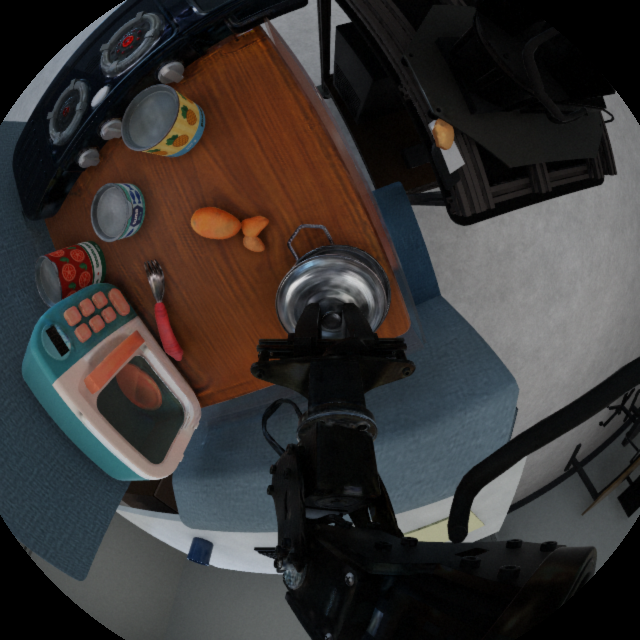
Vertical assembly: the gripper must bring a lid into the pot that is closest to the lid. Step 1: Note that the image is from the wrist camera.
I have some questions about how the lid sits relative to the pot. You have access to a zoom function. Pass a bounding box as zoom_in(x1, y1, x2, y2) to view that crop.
zoom_in(200, 190, 390, 380)
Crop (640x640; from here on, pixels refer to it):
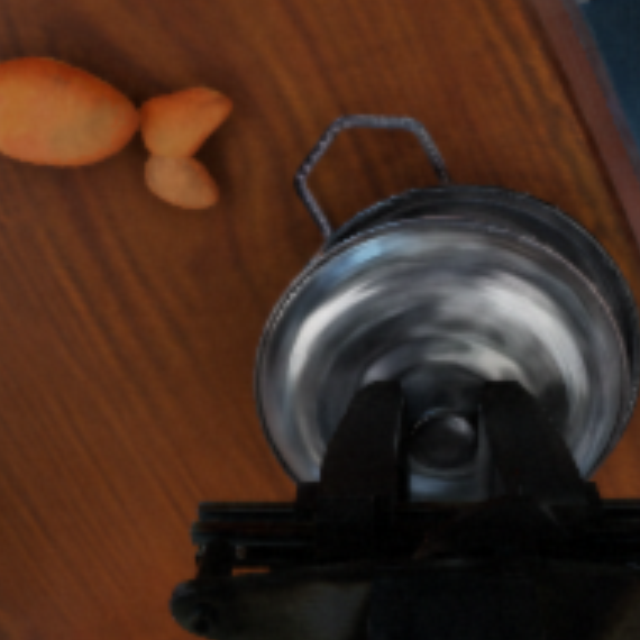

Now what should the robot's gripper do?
Tilt the lid's tail end 8 deg to the near side, pivoting on its leading end. Shift the lid 5.2 mm right and 0.8 mm to the near side. Then push it straight in.

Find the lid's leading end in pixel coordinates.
(444, 392)

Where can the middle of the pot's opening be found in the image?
(462, 368)

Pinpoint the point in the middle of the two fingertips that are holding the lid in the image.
(442, 421)

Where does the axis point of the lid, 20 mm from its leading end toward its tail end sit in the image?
(445, 434)

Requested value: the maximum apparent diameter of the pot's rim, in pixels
352 px

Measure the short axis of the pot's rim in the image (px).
330 px

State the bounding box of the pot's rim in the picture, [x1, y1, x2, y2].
[284, 190, 636, 522]

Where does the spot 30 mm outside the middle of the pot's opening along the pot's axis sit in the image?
(467, 411)

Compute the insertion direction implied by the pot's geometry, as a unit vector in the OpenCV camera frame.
[0.03, -0.42, 0.91]

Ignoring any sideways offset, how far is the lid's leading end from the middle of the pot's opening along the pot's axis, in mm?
Hard to tell at this size: roughly 3 to 27 mm. A closer look would help.

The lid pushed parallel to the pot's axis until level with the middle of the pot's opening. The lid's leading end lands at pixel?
(443, 372)
